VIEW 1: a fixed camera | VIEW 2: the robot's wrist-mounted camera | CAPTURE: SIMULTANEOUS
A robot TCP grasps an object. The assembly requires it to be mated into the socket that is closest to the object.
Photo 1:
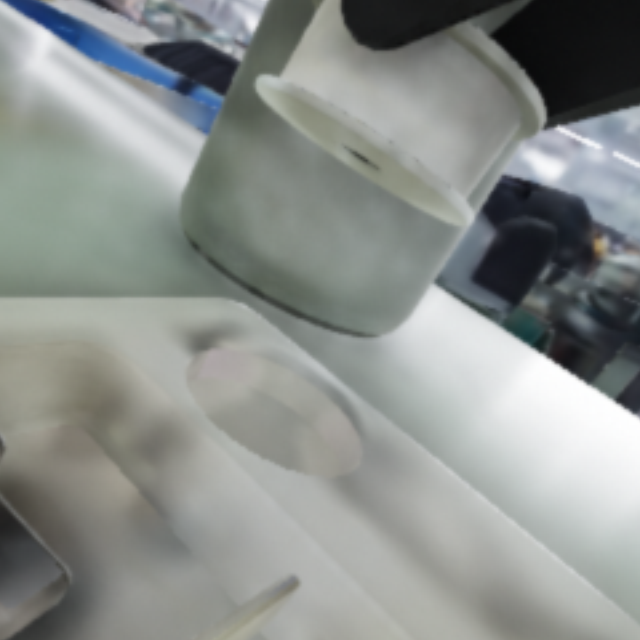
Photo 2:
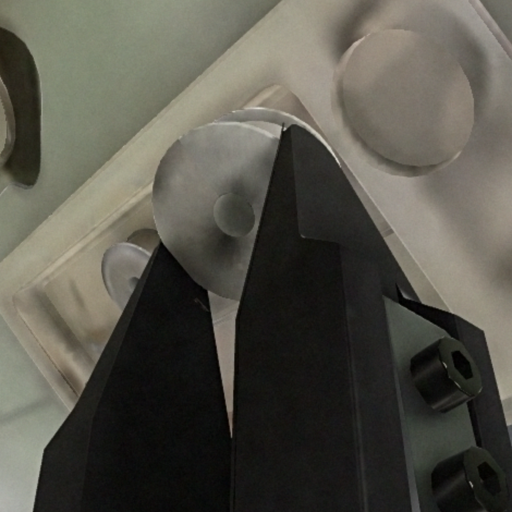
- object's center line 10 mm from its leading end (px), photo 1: (422, 63)
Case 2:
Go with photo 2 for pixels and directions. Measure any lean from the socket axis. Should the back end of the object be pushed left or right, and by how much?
Left, 7°
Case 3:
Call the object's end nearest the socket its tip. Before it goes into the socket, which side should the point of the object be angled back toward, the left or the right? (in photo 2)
It should be angled back toward the right.
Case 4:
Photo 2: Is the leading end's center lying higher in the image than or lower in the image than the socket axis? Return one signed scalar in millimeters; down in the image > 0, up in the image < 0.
+5.0
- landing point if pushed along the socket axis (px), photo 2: (354, 122)
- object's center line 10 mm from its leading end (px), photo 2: (235, 214)
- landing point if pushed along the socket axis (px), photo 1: (222, 407)
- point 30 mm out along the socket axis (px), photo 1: (396, 208)
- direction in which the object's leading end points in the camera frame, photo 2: [0.41, -0.18, 0.89]
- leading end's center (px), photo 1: (359, 159)
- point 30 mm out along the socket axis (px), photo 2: (327, 166)
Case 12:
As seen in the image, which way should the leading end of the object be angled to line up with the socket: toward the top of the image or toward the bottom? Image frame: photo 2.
top
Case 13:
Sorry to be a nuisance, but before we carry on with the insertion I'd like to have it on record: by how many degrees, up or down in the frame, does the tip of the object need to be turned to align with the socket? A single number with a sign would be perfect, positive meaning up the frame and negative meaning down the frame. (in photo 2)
+7°
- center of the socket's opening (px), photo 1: (275, 406)
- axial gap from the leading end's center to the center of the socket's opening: 33.0 mm
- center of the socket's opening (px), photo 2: (399, 105)
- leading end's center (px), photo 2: (264, 192)
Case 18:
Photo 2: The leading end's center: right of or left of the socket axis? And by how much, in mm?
left, 8.5 mm
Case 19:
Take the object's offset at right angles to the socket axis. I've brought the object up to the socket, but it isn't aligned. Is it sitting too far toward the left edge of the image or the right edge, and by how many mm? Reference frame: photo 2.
The left edge, 8.5 mm
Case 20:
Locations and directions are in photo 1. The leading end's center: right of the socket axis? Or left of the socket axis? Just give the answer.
left
